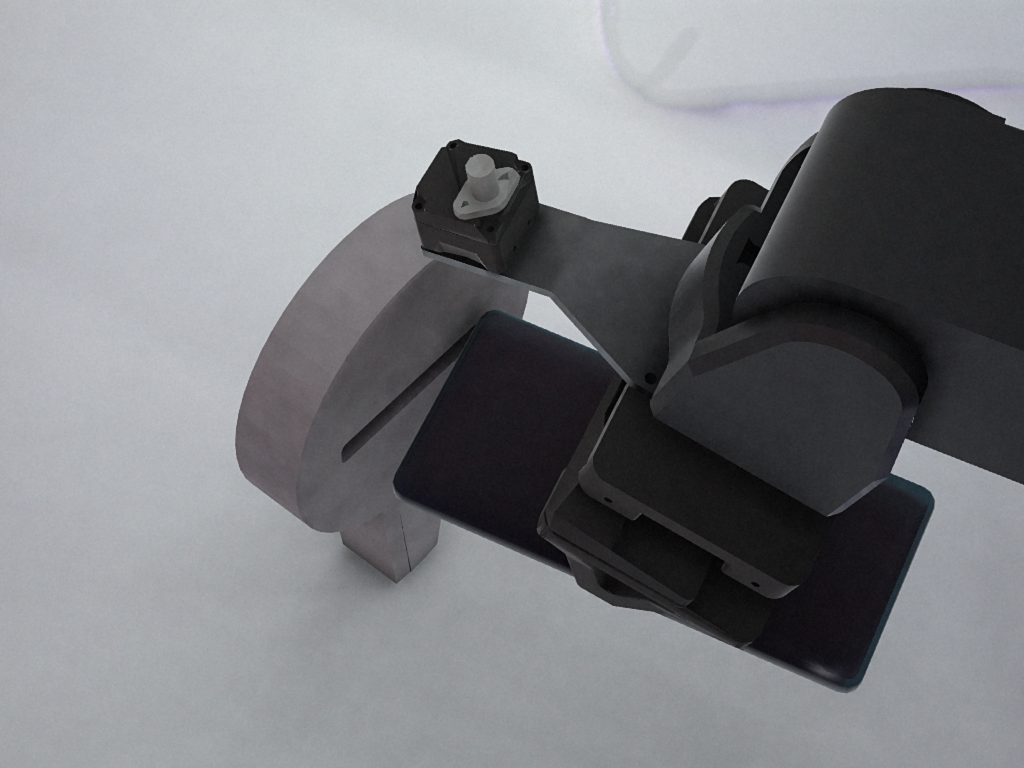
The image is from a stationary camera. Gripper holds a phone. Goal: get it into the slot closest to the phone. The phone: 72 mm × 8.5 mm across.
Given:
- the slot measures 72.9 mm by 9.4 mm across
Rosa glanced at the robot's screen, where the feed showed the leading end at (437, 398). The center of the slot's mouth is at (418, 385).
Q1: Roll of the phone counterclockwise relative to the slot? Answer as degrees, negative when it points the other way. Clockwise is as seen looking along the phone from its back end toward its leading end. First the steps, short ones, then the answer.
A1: Across its leading end, its midline runs from (389, 486) to (484, 313)
Matched to the slot, that would run from (389, 480) to (483, 320)
So it's rolled about 7° counterclockwise
Answer: 7

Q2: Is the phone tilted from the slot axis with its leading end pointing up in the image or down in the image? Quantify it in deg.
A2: Down, 12°

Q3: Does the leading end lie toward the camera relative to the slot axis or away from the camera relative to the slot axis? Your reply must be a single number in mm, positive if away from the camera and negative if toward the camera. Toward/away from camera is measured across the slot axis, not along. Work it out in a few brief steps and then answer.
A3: Leading end at (437, 398), slot at (418, 385)
Gap along the axis ≈ 10.2 mm
Pushed straight in, it lands at (413, 381)
Its miss has a component of 7.1 px toward the camera
Scale that way ≈ 1.22 px/mm
Offset = 7.1 / 1.22 = 5.8 mm
Answer: -5.8

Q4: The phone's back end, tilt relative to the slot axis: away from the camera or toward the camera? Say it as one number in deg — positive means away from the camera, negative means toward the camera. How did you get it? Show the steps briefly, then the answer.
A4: If it were straight, the phone would be seen about 68° from end-on
It's seen about 78° from end-on
Its back end leans 78 - 68 = 10° away from the camera, so its leading end points toward the camera
Answer: 10

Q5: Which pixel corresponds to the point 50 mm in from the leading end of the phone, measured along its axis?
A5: (583, 460)

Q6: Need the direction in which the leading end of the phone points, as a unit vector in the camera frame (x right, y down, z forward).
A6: [-0.91, -0.38, 0.18]

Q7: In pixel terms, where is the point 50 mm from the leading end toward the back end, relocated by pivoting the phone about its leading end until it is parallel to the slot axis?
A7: (561, 485)

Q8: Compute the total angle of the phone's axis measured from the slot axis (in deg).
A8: 15°
